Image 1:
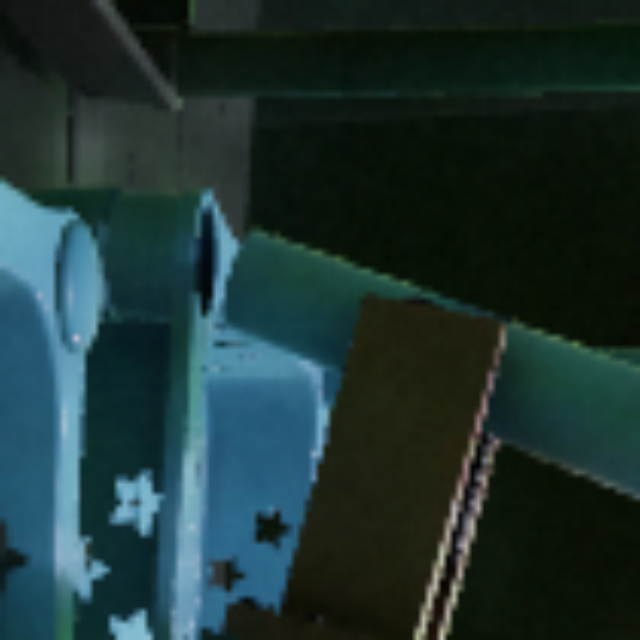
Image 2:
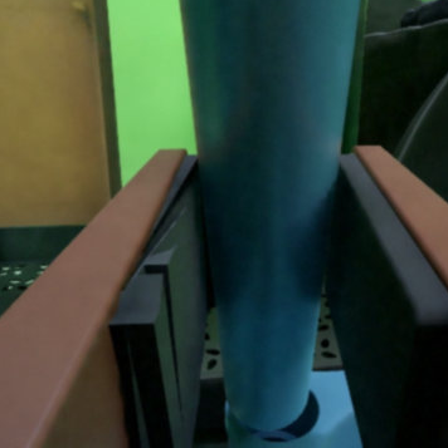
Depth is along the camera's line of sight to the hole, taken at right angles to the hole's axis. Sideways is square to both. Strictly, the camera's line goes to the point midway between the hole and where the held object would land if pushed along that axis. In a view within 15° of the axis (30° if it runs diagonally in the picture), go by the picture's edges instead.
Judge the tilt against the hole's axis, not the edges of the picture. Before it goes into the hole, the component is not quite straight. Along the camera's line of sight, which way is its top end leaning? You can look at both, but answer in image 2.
Toward the camera
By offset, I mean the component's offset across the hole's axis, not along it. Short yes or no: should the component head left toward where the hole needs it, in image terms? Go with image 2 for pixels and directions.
No
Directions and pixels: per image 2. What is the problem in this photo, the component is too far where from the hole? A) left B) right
A
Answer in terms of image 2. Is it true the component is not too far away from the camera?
Yes
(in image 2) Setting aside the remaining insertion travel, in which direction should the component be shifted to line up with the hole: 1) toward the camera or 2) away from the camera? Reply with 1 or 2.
2
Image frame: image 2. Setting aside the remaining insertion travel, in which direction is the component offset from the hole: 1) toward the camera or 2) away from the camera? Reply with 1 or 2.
1
